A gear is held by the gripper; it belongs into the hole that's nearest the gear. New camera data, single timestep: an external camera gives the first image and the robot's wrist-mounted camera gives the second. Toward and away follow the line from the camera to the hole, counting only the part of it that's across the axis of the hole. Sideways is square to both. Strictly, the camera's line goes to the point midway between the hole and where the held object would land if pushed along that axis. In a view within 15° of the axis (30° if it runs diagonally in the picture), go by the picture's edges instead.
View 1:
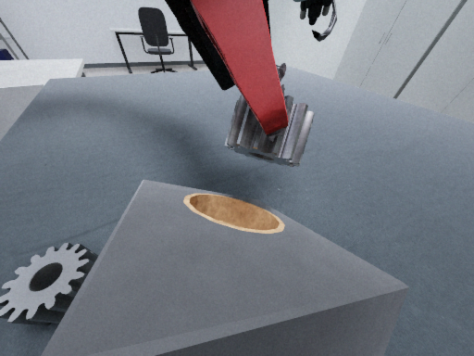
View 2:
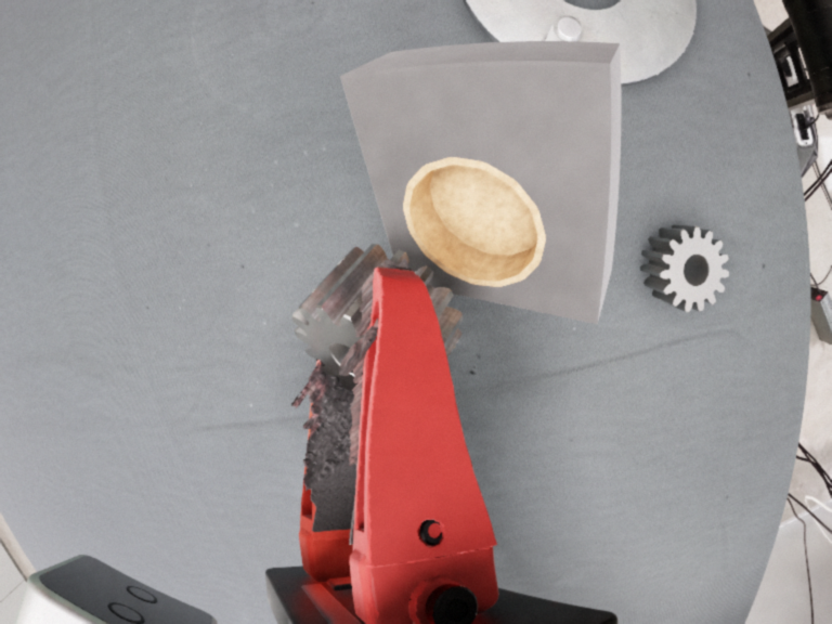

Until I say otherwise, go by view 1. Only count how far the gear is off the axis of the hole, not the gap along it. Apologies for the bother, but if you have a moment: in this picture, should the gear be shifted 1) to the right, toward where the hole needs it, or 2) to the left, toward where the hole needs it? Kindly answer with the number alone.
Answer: 2

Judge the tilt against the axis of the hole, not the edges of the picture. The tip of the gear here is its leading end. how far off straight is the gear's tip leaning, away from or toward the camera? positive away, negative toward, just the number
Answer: -2°

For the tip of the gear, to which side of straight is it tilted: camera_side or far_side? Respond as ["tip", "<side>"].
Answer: ["tip", "camera_side"]

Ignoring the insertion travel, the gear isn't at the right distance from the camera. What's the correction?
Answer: Bring it closer to the camera.
